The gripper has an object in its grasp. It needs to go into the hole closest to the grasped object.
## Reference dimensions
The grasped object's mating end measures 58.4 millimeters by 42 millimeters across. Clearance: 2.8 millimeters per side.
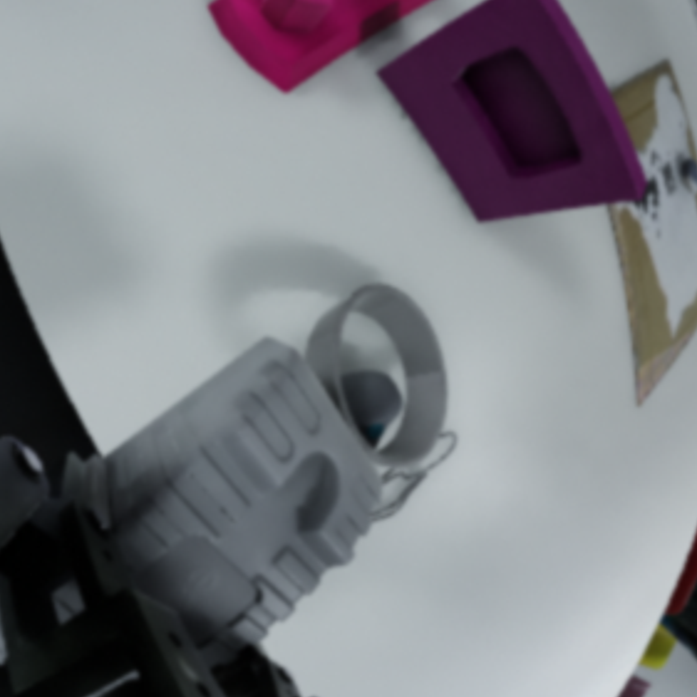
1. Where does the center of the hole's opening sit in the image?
(517, 116)

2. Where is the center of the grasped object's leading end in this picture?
(330, 410)

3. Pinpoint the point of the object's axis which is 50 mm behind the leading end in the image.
(204, 511)

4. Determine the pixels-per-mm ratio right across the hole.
2.2

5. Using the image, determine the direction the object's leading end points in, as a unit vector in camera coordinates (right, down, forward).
[0.77, -0.58, 0.26]

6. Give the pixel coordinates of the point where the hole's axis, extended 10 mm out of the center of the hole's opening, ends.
(509, 126)

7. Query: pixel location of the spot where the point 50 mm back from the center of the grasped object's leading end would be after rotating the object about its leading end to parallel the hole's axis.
(220, 527)

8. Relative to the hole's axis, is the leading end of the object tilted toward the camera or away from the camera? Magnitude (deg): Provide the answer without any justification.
Away, 2°

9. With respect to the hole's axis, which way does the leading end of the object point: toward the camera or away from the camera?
Away

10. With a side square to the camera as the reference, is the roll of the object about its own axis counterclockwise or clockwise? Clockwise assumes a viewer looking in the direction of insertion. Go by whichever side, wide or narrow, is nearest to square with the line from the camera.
Clockwise

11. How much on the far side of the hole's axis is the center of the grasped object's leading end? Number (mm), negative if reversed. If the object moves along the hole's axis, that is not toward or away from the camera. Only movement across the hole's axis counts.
7.5

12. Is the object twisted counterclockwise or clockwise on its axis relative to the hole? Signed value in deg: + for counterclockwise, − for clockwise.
1
